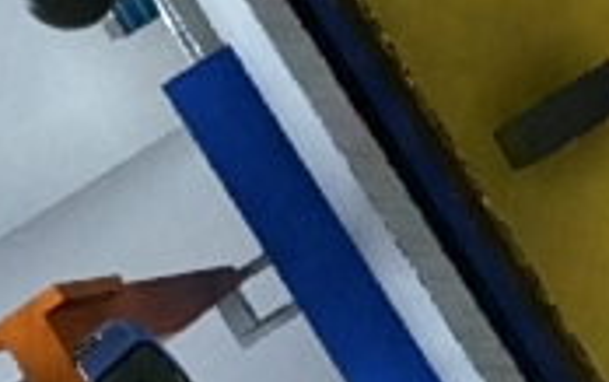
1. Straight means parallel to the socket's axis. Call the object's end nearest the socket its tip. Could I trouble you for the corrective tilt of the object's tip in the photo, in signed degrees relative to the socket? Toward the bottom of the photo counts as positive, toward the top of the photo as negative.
+2.6°
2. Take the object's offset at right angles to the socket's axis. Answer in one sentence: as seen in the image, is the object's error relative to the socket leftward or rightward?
Its error is leftward.
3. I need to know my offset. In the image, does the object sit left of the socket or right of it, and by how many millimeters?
Left of it, 9.8 mm
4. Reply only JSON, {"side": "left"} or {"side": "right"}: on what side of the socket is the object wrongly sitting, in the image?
{"side": "left"}
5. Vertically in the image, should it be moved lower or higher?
Lower
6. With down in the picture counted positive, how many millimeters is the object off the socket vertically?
-1.9 mm
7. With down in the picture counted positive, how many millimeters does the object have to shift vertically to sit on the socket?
1.9 mm
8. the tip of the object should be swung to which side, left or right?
left
